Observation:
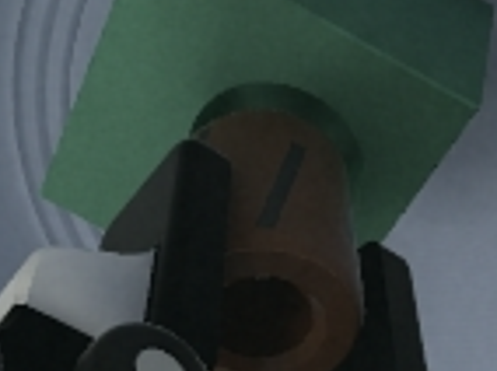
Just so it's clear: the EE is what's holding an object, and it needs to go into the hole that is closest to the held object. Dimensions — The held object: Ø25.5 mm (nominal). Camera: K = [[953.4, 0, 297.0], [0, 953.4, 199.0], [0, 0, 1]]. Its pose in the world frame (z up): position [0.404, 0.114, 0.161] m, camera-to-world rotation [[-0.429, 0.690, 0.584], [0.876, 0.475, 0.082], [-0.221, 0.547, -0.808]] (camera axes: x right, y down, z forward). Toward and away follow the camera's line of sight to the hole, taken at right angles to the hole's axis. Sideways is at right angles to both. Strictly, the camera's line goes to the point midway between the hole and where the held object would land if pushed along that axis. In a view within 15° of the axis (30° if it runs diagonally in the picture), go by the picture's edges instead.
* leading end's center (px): (260, 178)
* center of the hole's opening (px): (274, 163)
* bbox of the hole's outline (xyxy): [188, 81, 363, 237]
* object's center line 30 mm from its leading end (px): (259, 318)
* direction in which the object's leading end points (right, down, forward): [-0.03, -0.58, 0.81]
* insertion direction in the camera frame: [0.22, -0.55, 0.81]
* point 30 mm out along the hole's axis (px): (218, 284)
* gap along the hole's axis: 7.0 mm
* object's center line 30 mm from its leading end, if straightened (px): (197, 309)
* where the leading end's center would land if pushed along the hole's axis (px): (271, 154)
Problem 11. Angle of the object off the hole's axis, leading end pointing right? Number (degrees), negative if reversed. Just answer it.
-14
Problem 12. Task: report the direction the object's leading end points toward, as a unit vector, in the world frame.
[0.09, -0.24, -0.97]
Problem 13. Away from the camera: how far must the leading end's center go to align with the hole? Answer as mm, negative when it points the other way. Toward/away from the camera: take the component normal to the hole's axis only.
1.2
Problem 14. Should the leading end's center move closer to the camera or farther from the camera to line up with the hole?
farther
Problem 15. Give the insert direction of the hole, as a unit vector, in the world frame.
[0.00, 0.00, -1.00]
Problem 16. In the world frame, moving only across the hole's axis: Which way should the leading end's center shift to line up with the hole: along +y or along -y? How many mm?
+y, 1.1 mm
